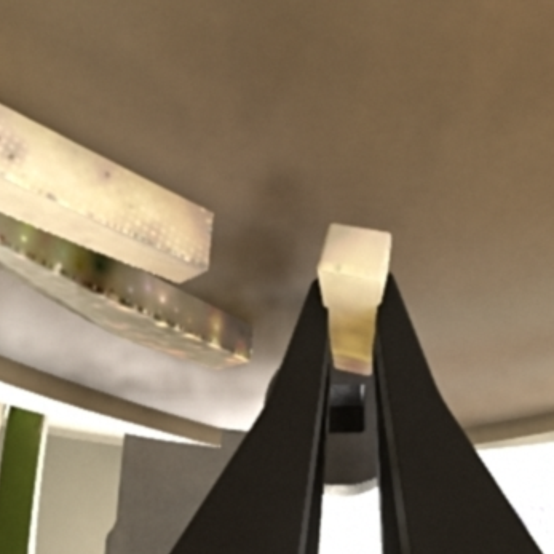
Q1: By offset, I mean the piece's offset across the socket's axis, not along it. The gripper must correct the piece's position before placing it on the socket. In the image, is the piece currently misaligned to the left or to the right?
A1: To the right
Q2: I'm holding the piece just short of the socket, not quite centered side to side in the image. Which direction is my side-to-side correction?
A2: Leftward.
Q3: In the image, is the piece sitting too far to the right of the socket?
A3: Yes
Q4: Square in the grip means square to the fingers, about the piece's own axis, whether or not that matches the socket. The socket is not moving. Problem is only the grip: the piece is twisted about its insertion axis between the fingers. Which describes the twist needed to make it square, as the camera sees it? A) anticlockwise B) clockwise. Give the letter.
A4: A
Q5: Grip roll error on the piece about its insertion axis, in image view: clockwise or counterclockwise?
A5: clockwise
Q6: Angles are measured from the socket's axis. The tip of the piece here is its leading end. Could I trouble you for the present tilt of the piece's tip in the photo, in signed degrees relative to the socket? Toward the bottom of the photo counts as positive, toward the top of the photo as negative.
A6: +3°
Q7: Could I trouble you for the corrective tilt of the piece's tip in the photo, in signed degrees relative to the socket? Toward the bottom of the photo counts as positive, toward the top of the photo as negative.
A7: -3°
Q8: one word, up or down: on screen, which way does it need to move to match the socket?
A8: down
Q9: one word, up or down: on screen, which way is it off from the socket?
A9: up
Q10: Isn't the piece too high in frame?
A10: Yes
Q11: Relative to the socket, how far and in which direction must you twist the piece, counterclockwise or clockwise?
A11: Twist it 12° counterclockwise.
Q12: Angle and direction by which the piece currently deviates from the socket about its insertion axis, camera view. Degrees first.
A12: 12° clockwise
